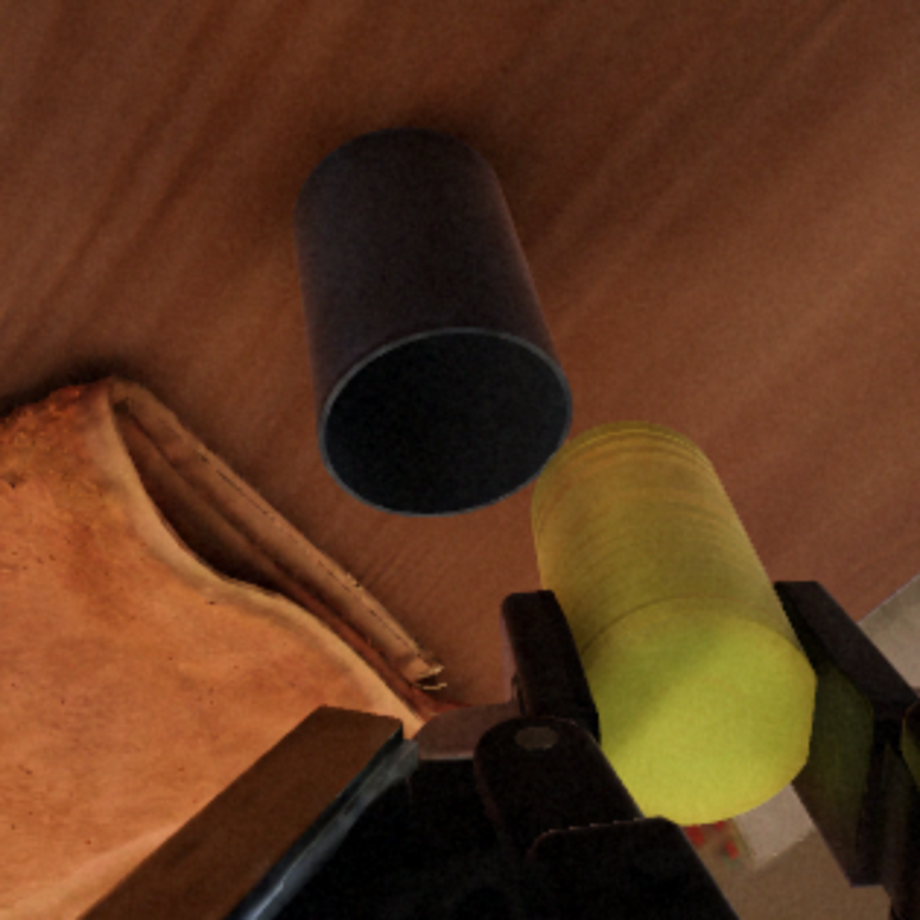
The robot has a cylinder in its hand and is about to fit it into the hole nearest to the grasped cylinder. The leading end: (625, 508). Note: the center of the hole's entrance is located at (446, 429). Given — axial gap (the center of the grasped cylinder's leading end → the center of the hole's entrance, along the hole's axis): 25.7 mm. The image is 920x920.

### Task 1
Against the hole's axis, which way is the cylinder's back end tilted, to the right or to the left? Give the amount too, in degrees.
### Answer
left, 2°
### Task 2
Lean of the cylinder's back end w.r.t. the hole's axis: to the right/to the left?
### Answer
left
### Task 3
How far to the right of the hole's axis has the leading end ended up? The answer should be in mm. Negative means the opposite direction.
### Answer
24.3
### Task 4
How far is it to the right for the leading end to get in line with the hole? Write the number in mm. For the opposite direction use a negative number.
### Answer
-24.3
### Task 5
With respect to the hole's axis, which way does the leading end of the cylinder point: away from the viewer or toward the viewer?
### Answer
away
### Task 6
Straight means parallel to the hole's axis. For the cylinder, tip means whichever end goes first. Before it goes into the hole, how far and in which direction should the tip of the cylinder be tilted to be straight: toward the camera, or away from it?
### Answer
23° toward the camera
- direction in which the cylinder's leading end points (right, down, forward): [0.00, -0.43, 0.90]
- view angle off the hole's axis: 44°
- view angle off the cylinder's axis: 26°
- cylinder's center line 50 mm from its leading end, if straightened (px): (720, 783)
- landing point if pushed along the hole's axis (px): (587, 399)
